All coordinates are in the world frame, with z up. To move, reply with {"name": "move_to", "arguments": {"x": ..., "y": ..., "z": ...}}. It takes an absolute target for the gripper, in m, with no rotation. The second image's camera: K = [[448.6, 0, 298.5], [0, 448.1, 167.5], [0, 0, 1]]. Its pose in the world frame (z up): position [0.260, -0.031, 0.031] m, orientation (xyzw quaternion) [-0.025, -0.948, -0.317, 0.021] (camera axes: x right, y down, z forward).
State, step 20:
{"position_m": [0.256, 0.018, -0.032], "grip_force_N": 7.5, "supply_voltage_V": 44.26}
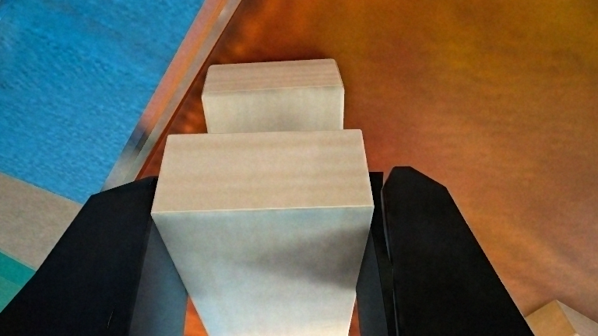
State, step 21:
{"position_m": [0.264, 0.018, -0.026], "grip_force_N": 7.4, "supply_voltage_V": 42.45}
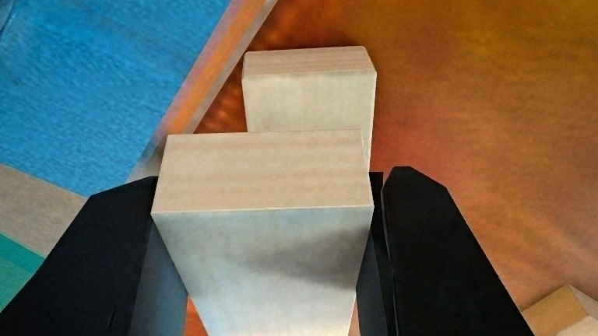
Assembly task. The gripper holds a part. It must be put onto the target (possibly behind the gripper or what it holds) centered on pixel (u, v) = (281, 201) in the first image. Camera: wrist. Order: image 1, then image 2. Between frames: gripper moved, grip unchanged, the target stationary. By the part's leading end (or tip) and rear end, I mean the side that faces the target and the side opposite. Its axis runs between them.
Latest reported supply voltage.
42.45 V

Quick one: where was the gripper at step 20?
[0.256, 0.018, -0.032]

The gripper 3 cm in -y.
{"name": "move_to", "arguments": {"x": 0.264, "y": -0.012, "z": -0.026}}
